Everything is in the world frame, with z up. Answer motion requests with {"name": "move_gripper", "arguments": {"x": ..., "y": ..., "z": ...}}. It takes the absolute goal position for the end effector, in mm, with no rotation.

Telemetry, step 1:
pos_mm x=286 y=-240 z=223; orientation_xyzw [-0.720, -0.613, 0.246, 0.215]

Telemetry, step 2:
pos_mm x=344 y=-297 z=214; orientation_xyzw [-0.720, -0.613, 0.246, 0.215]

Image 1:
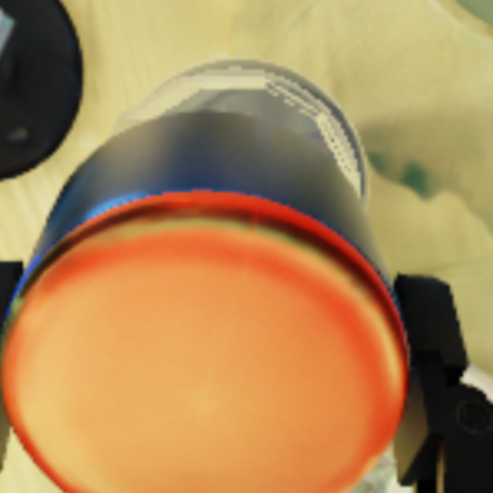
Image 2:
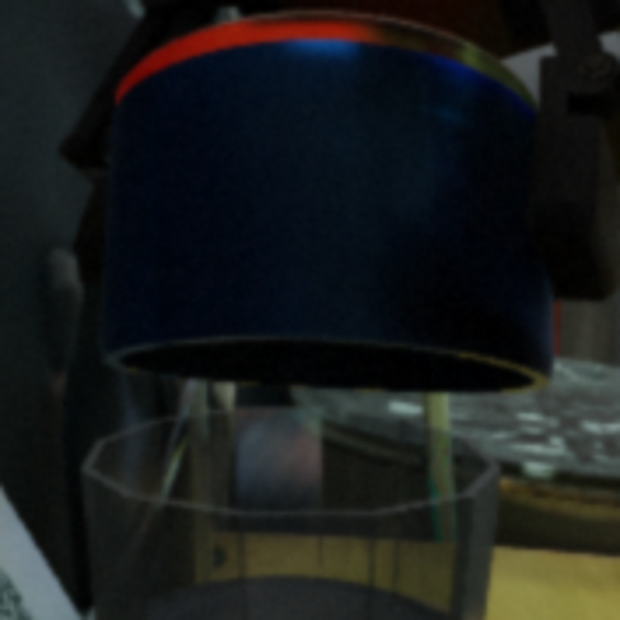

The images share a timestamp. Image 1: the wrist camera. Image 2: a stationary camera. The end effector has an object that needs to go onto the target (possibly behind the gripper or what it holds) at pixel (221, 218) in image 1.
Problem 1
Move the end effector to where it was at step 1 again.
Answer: {"name": "move_gripper", "arguments": {"x": 286, "y": -240, "z": 223}}
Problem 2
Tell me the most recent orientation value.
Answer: [-0.720, -0.613, 0.246, 0.215]
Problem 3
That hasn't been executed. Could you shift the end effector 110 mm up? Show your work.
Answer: Now at x=344 y=-297 z=214
Move by x=0 y=0 z=110
x: 344 + 0 = 344
y: -297 + 0 = -297
z: 214 + 110 = 324
So: {"name": "move_gripper", "arguments": {"x": 344, "y": -297, "z": 324}}
